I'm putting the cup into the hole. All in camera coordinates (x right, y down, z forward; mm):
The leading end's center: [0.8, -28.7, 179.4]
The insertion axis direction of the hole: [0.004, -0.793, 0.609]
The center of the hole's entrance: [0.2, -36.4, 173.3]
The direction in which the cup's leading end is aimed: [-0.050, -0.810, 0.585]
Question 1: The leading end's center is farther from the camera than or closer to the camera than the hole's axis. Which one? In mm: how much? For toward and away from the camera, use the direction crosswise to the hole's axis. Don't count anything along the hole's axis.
farther, 9.5 mm

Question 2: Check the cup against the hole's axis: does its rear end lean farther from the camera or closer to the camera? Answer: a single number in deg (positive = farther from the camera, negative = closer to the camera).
2

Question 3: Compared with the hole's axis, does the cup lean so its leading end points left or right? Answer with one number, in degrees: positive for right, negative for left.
-3

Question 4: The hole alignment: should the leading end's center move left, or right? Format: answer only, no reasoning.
left
